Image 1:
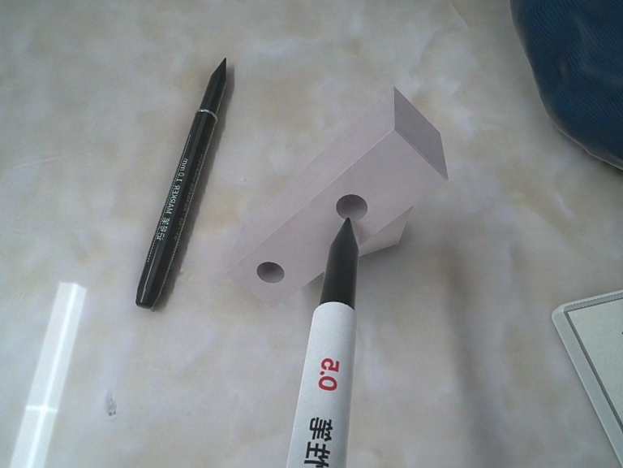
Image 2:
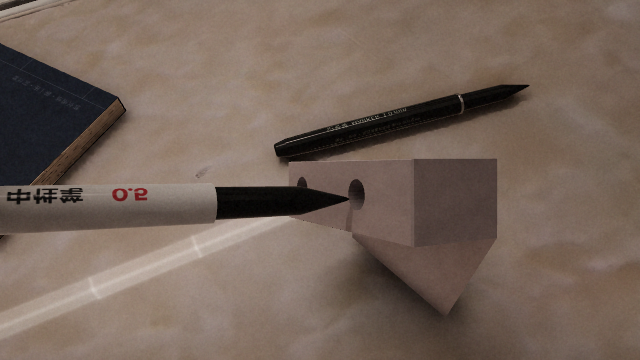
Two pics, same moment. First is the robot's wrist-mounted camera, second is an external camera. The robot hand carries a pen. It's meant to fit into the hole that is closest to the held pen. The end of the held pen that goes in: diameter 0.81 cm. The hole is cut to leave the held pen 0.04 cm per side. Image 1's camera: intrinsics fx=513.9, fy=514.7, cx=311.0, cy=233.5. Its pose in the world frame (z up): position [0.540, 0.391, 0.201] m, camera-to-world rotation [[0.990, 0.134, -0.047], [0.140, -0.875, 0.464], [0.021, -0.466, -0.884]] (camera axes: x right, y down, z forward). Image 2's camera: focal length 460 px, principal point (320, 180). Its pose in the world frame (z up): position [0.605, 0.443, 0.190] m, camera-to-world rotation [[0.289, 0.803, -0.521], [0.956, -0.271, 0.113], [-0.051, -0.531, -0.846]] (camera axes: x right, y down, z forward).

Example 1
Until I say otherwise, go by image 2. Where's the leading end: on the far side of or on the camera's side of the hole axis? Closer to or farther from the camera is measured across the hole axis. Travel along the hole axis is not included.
far side
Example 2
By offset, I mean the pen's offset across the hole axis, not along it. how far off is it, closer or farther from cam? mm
farther, 3 mm
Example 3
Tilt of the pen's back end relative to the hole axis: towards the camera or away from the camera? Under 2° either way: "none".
none
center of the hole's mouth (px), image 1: (351, 207)
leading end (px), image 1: (348, 217)
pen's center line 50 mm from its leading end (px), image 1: (331, 353)
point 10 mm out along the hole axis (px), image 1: (349, 228)
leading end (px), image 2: (349, 199)
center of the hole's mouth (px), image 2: (356, 194)
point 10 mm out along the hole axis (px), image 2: (325, 196)
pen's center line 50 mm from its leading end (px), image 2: (170, 204)
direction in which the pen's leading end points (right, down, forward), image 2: [0.89, -0.01, 0.46]
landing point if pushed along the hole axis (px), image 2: (351, 198)
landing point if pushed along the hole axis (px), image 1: (348, 215)
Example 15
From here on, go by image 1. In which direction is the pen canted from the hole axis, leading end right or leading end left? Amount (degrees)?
right, 1°
